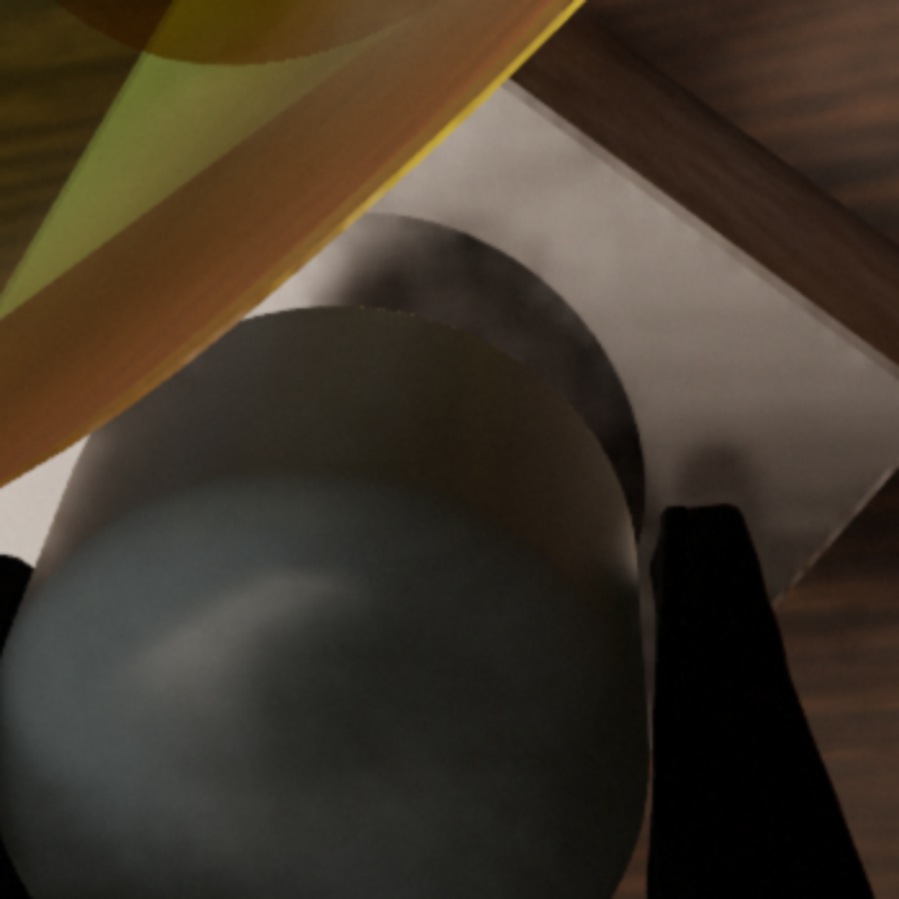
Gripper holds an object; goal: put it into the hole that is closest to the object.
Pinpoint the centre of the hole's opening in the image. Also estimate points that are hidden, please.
[387, 465]
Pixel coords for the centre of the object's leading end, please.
[346, 570]
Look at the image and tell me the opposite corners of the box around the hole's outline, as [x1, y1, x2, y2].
[147, 212, 643, 701]
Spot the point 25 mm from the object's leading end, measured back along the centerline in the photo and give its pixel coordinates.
[306, 837]
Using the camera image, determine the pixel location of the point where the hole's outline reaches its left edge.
[147, 435]
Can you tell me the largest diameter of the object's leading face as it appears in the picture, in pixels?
578 px
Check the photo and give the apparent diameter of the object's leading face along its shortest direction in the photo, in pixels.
503 px
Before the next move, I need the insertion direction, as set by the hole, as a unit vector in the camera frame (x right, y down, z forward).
[0.30, -0.30, 0.91]
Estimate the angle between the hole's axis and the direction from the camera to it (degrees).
29 degrees
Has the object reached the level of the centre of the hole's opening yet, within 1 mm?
No
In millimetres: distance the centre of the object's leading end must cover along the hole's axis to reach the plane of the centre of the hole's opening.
24 mm
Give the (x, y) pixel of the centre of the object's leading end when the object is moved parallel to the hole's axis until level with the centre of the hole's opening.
[461, 426]
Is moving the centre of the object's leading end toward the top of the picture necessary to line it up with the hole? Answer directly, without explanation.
No
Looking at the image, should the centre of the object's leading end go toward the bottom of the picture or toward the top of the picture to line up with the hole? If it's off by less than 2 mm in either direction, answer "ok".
Down
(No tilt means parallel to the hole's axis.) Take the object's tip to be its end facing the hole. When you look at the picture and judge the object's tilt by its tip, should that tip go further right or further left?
The tip should go further right.
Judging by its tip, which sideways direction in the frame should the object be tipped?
Right
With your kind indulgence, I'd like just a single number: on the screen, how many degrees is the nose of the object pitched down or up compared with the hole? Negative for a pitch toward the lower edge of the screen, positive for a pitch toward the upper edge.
+4°
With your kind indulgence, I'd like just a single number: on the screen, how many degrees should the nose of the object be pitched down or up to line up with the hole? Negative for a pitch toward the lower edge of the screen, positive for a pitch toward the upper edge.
-4°
